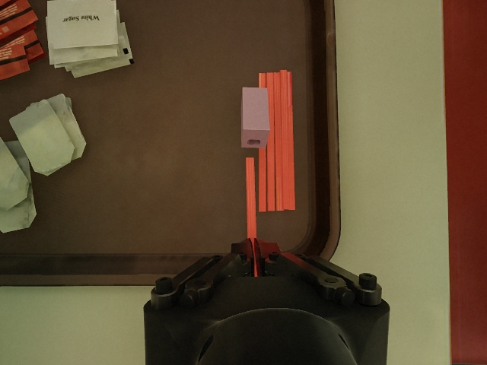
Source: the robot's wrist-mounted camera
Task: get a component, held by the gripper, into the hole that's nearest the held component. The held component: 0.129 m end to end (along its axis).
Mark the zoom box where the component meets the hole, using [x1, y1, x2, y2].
[210, 110, 310, 210]
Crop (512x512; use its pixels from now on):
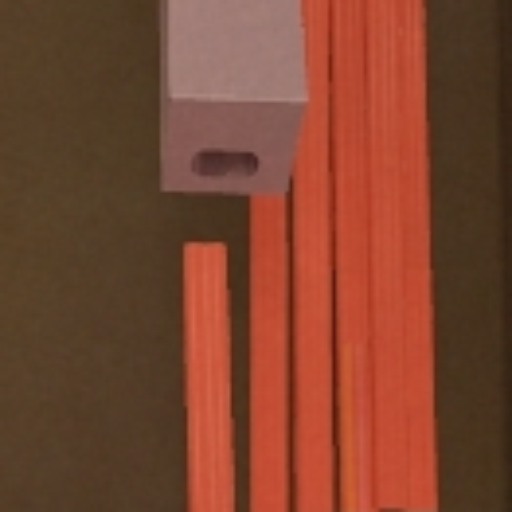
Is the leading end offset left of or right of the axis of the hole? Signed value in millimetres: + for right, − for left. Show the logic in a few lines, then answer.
Leading end at (204, 246), hole at (224, 164)
Gap along the axis ≈ 9.8 mm
Pushed straight in, it lands at (203, 194)
Its miss has a component of 22.2 px left
Scale that way ≈ 6.43 px/mm
Offset = 22.2 / 6.43 = 3.5 mm
Answer: -3.5
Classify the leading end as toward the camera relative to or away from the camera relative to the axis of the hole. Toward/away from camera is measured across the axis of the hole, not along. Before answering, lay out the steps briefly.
Leading end at (204, 246), hole at (224, 164)
Gap along the axis ≈ 9.8 mm
Pushed straight in, it lands at (203, 194)
Its miss has a component of 29.4 px away from the camera
Scale that way ≈ 3.78 px/mm
Offset = 29.4 / 3.78 = 7.8 mm
Answer: Away
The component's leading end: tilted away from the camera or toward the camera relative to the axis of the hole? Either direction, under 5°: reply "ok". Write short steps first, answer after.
Leading end at (204, 246)
30 mm back along its center line: (209, 435)
If it were straight, that would be at (208, 418)
The difference has a component of 21.4 px away from the camera
At about 3.04 px/mm, that's 21.4 / 3.04 = 7.0 mm
Its tail end leans asin(7.0 / 30) = 13° that way, so its leading end points toward the camera
Answer: Toward
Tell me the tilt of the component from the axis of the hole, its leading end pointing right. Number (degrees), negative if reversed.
0
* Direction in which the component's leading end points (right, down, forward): [-0.02, -0.96, 0.26]
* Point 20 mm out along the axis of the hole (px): (228, 274)
